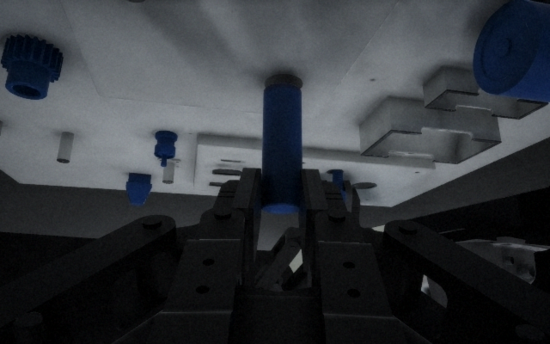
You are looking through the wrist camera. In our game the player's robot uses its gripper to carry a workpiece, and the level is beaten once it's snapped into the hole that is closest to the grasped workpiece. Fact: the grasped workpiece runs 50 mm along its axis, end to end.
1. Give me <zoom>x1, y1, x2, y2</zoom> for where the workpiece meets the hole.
<zoom>150, 30, 350, 230</zoom>
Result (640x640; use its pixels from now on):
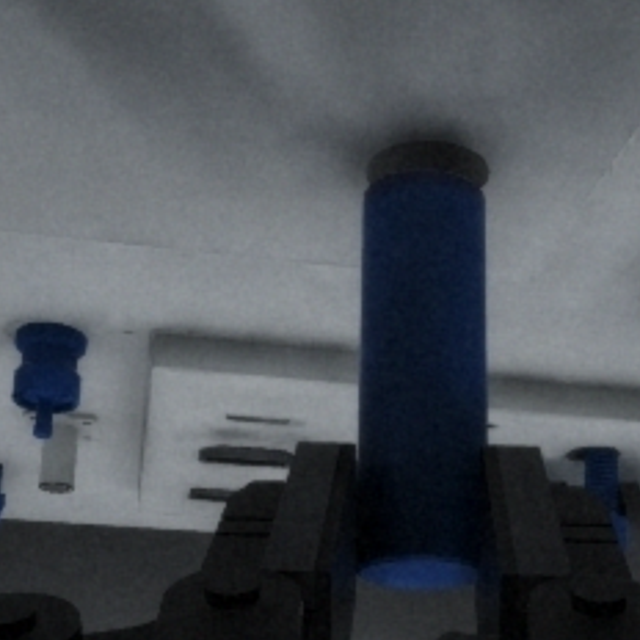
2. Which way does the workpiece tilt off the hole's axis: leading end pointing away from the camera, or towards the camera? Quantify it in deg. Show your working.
Leading end at [424, 198]
50 mm back along its center line: [419, 573]
If it were straight, that would be at [421, 573]
The difference has a component of 0.2 px towards the camera
At about 1.82 px/mm, that's 0.2 / 1.82 = 0.1 mm
Its tail end leans asin(0.1 / 50) = 0° that way
Final answer: 0°
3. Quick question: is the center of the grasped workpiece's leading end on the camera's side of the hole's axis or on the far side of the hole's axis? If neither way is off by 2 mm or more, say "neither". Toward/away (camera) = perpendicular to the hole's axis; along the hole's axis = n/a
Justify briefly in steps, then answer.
Leading end at [424, 198], hole at [427, 174]
Gap along the axis ≈ 6.8 mm
Pushed straight in, it lands at [424, 152]
Its miss has a component of 22.3 px towards the camera
Scale that way ≈ 3.82 px/mm
Offset = 22.3 / 3.82 = 5.8 mm
Final answer: camera's side
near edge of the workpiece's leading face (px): [424, 166]
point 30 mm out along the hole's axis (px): [426, 380]
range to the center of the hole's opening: 18.4 cm
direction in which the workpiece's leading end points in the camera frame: [0.02, -0.95, 0.30]
